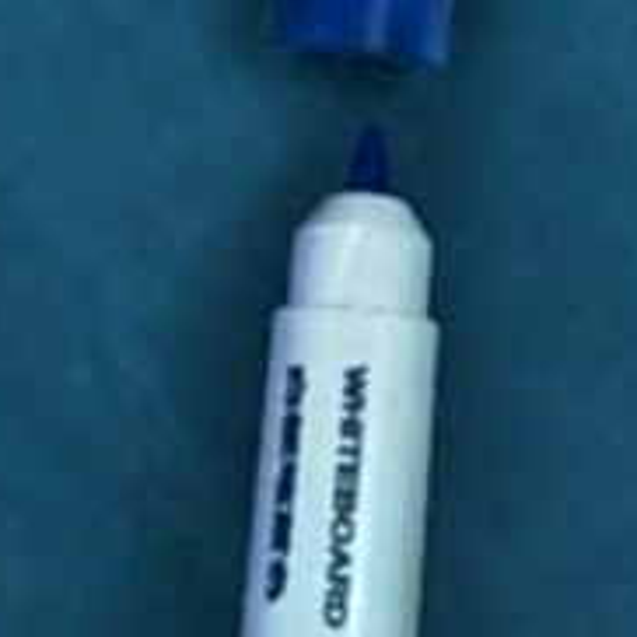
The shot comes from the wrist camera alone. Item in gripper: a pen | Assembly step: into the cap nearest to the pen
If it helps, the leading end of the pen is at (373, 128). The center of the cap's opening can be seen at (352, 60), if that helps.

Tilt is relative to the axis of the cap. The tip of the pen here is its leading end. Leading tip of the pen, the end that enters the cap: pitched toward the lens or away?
Away

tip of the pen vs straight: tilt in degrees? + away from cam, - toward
+15°

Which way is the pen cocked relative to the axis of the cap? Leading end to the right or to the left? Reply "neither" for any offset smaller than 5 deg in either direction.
neither

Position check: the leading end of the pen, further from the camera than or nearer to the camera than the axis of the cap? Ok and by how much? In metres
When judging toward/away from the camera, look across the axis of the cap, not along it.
Can't tell exactly from this view: somewhere between 0.018 m nearer and 0.001 m further. A closer look or another angle would help.
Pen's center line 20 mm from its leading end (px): (356, 318)
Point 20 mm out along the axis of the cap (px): (330, 246)
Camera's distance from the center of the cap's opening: 14.7 cm
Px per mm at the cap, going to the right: 9.5
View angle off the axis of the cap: 85 deg
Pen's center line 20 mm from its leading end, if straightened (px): (351, 319)
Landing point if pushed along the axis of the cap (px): (381, 60)
